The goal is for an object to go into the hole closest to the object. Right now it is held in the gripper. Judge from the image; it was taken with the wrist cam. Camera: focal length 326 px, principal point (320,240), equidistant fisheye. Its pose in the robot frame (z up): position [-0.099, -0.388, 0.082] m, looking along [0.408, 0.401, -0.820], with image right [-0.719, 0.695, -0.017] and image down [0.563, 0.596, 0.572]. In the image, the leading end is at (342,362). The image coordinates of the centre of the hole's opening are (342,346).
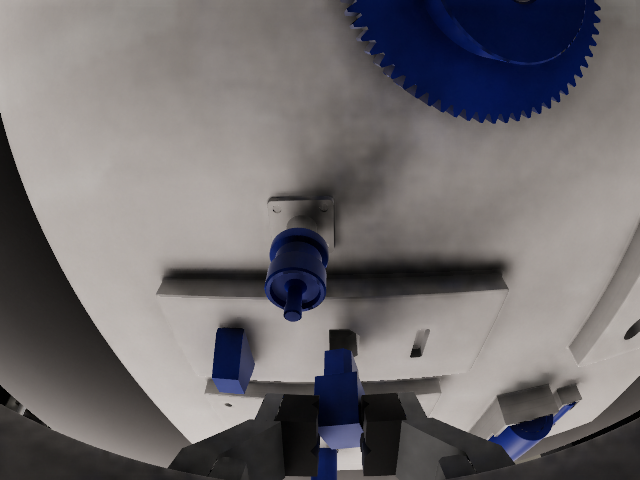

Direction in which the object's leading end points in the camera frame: [0.03, -0.59, 0.81]
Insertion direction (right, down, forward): [0.02, -0.57, 0.82]
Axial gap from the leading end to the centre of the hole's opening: 8.0 mm
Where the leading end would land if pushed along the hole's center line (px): (342,343)

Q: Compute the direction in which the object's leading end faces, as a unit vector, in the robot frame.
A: [-0.02, -0.01, -1.00]

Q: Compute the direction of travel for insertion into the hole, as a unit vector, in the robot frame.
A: [0.00, 0.00, -1.00]

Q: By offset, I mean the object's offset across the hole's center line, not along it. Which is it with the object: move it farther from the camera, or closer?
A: Move it farther from the camera, 1.5 mm.

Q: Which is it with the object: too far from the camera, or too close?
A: Too close to the camera, 1.5 mm.

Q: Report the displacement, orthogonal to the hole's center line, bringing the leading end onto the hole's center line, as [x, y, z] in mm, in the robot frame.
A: [0.8, 1.3, 0.0]

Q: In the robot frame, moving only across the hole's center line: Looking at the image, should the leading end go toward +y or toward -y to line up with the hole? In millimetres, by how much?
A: +y, 1.3 mm
